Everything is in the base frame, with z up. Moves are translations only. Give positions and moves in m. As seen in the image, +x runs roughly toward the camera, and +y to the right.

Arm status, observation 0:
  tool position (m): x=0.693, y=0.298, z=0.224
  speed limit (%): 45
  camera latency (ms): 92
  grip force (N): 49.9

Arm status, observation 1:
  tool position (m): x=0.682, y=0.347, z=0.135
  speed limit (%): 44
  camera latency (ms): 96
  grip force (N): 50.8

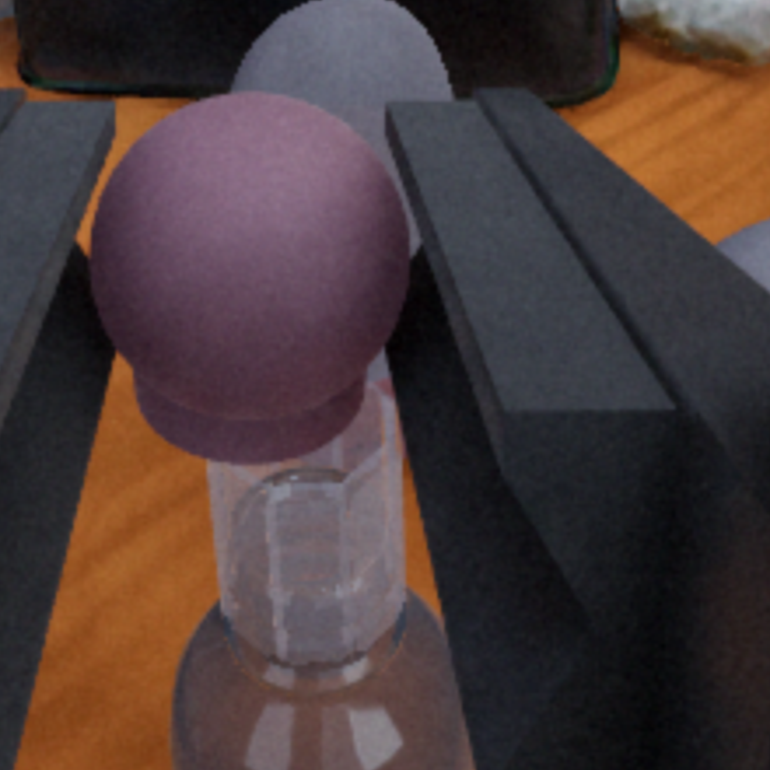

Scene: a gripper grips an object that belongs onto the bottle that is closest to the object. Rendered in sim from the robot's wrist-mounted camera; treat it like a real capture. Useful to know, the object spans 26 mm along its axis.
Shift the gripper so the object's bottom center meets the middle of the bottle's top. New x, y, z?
x=0.675, y=0.351, z=0.124
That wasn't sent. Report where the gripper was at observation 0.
x=0.693, y=0.298, z=0.224
